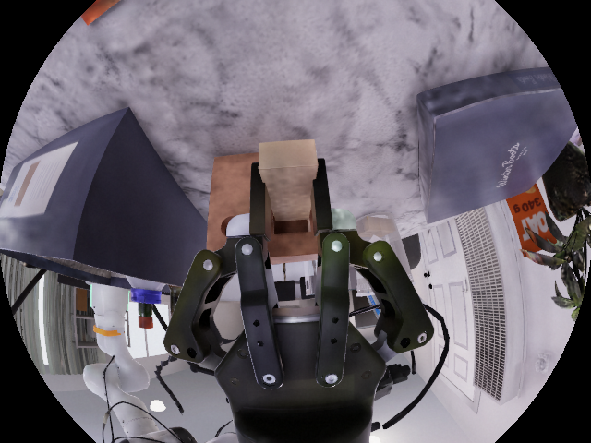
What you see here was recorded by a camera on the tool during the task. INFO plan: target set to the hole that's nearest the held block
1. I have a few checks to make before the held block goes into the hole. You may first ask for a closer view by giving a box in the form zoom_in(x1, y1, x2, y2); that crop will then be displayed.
zoom_in(210, 110, 360, 260)
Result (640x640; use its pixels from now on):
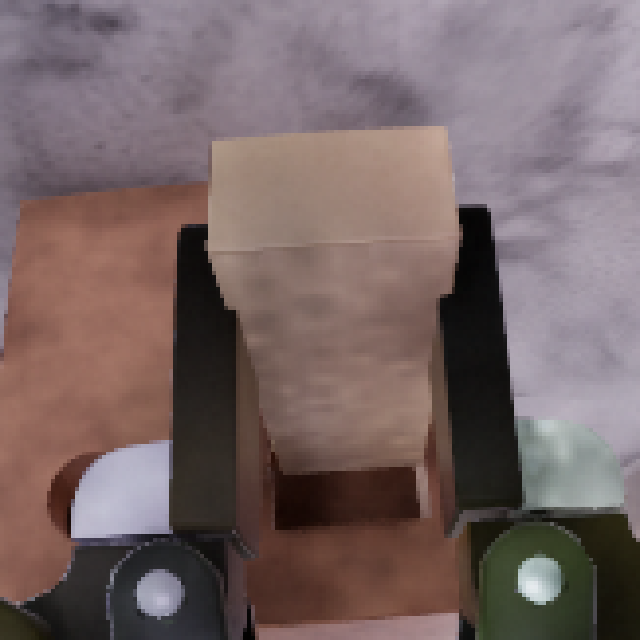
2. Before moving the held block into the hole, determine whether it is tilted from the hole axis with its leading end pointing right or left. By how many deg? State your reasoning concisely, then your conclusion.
Leading end at [350, 432]
50 mm back along its center line: [339, 300]
If it were straight, that would be at [363, 273]
The difference has a component of 21.0 px left
At about 7.8 px/mm, that's 21.0 / 7.8 = 2.7 mm
Its tail end leans asin(2.7 / 50) = 3° that way, so its leading end points right
Final answer: 3 degrees right
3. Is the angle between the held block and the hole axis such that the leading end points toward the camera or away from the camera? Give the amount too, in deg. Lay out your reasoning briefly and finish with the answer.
If it were straight, the held block would be seen about 24° from end-on
It's seen about 20° from end-on
Its tail end leans 24 - 20 = 4° toward the camera, so its leading end points away from the camera
Final answer: 4 degrees away
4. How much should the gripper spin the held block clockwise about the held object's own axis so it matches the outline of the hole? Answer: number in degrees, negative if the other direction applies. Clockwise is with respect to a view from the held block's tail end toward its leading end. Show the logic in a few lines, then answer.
Across its leading end, its midline runs from [280, 437] to [419, 427]
Matched to the hole, that would run from [280, 439] to [419, 425]
So it's rolled about 2° clockwise
Final answer: -2
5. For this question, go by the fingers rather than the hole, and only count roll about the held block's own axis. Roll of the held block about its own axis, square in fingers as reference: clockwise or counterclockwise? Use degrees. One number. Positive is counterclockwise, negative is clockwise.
+1
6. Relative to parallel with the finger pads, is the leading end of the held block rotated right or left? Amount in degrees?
0 degrees
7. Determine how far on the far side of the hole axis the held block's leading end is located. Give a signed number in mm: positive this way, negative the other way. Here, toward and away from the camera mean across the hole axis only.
+7.4
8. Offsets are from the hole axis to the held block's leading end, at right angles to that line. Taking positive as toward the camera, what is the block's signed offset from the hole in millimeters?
-7.4 mm
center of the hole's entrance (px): [348, 477]
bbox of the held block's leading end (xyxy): [279, 390, 423, 475]
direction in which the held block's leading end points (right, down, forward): [0.01, 0.29, 0.96]
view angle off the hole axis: 21 degrees
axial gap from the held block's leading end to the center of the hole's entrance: 3.6 mm
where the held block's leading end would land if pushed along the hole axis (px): [349, 440]
